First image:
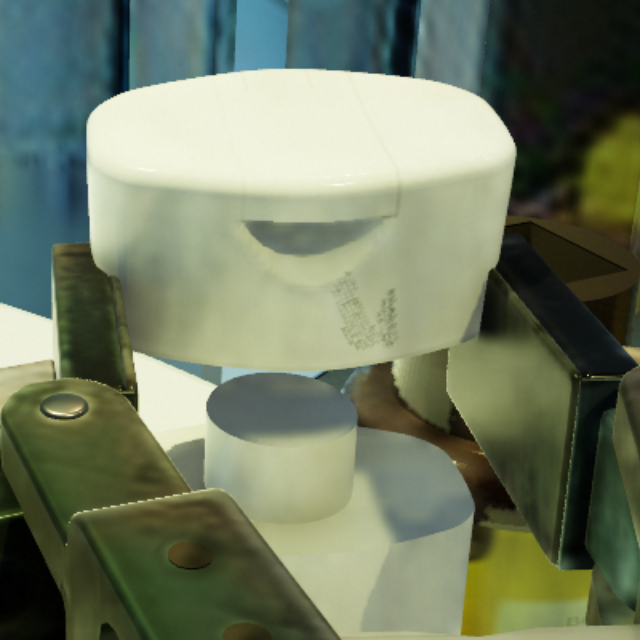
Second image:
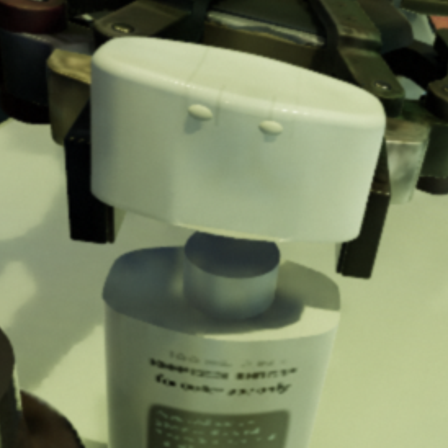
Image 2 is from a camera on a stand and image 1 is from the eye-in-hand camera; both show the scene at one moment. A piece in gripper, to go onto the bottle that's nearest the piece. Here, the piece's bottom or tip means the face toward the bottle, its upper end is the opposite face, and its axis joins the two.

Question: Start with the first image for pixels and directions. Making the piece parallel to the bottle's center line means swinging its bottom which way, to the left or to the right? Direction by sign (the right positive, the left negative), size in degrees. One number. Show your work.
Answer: Bottom at (285, 296)
20 mm back along its center line: (295, 147)
If it were straight, that would be at (292, 137)
The difference has a component of 3.4 px to the right
At about 8.99 px/mm, that's 3.4 / 8.99 = 0.4 mm
Its upper end leans asin(0.4 / 20) = 1° that way, so its bottom points to the left
=> +1
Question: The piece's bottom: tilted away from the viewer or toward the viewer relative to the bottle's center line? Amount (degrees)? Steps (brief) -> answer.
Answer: If it were straight, the piece would be seen about 65° from end-on
It's seen about 57° from end-on
Its upper end leans 65 - 57 = 8° toward the viewer, so its bottom points away from the viewer
=> 8° away
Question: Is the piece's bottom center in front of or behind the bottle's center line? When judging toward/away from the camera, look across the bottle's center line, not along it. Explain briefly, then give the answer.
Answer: The first image: bottom at (285, 296), bottle at (281, 407)
The second image: bottom at (235, 200), bottle at (233, 250)
Let g be the gap along the axis, d the offset away from the first image's camera, and s the offset to the right in the first image
s ≈ 0.0 mm
In the first image it looks 13.0 mm out along the axis: 0.88 g + 0.48 d = 13.0
In the second image it looks 9.1 mm out along the axis: 0.8 g - 0.58 d + 0.14 s = 9.1
Solving: g = 13.3 mm, d = 2.7 mm
=> Behind
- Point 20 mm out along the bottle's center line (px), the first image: (287, 254)
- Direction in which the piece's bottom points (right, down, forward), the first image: [0.03, 0.88, 0.48]
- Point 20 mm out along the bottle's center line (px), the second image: (243, 162)
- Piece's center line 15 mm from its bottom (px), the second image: (244, 122)
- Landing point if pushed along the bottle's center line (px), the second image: (229, 257)
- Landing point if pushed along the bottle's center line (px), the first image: (281, 396)
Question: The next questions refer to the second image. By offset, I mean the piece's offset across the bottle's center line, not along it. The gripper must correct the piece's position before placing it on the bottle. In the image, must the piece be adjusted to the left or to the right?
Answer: To the right
